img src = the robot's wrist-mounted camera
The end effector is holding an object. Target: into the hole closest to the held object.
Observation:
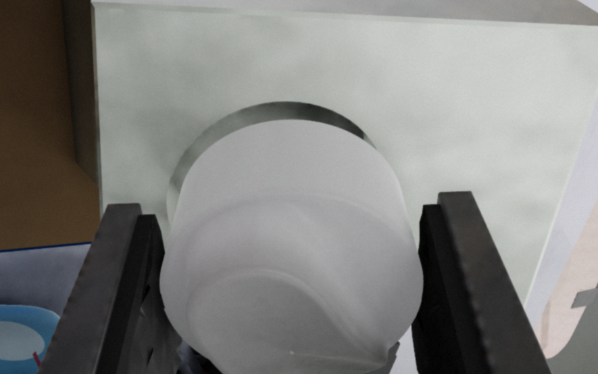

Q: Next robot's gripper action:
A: Swing the object's rear end 9° to the right and 3° toward the viewer, pivoting on its leading end. Move the object 1.3 mm to the left and 5.0 mm away from the viewer. Then guide it straight in.
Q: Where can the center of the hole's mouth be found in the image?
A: (278, 202)
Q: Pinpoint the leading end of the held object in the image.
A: (290, 215)
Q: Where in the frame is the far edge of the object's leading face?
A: (310, 293)
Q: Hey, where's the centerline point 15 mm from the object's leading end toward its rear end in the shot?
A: (291, 292)
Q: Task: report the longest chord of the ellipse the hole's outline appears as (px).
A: 221 px
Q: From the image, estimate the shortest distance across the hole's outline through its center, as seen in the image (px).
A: 184 px
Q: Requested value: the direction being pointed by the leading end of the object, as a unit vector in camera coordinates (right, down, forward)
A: [0.00, -0.58, 0.82]
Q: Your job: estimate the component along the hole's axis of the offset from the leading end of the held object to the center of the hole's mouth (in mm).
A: 11.3 mm
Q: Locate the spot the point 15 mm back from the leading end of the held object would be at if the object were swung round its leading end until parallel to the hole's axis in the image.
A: (308, 284)
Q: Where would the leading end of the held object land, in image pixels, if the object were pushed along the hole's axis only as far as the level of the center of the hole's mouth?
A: (280, 174)
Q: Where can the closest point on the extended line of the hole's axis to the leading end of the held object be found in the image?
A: (288, 244)
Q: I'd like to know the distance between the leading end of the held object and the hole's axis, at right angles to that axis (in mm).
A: 5.1 mm
